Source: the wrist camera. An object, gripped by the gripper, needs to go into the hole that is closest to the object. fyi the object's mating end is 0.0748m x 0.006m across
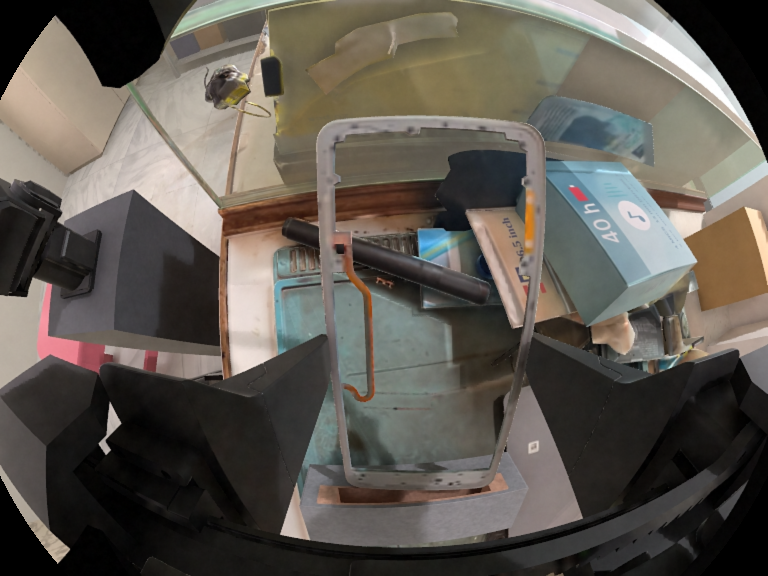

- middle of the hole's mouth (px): (414, 493)
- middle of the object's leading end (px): (420, 486)
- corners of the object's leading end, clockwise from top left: (355, 478), (483, 479), (485, 487), (353, 487)
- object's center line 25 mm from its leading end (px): (423, 456)
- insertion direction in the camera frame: [0.01, 0.98, 0.18]
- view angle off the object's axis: 36°
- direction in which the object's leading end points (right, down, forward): [0.02, 0.96, 0.27]
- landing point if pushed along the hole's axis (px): (419, 489)
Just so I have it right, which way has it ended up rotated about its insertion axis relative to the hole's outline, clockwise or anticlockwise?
Clockwise
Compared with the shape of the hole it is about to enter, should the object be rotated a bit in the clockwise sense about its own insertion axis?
No
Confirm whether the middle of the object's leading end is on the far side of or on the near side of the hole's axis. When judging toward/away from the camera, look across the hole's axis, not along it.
far side
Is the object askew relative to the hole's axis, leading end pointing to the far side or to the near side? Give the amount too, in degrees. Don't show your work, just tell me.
5° to the far side
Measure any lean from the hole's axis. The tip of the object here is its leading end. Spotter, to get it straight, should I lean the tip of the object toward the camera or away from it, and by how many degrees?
Toward the camera, 5°
